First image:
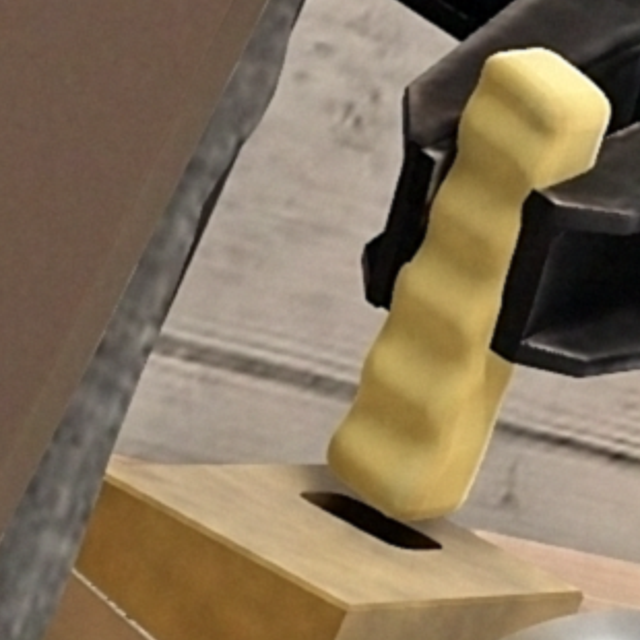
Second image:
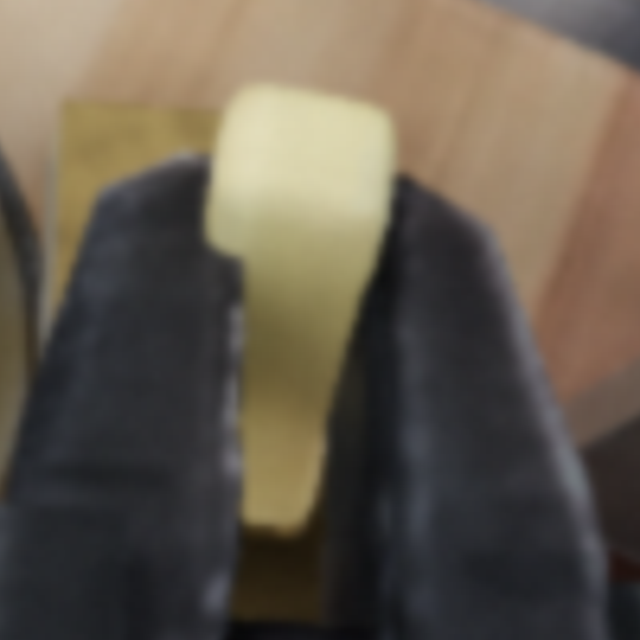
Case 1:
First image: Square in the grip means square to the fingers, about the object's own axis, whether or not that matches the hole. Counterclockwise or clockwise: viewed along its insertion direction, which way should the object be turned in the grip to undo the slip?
It should be turned counterclockwise in the grip.

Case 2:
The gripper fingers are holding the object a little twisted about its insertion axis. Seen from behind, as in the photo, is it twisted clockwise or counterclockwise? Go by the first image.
Clockwise

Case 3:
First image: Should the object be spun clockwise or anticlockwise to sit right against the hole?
anticlockwise

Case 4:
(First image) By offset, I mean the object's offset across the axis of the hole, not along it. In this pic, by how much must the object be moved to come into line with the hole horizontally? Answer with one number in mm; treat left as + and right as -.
+0.6 mm

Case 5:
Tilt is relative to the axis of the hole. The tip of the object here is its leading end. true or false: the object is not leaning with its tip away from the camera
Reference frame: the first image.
false

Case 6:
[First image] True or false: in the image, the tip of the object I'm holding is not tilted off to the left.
True

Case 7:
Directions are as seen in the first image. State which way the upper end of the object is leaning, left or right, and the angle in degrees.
Left, 1.6 degrees

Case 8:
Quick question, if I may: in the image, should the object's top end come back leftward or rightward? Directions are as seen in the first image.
It should come back 1.6° rightward.
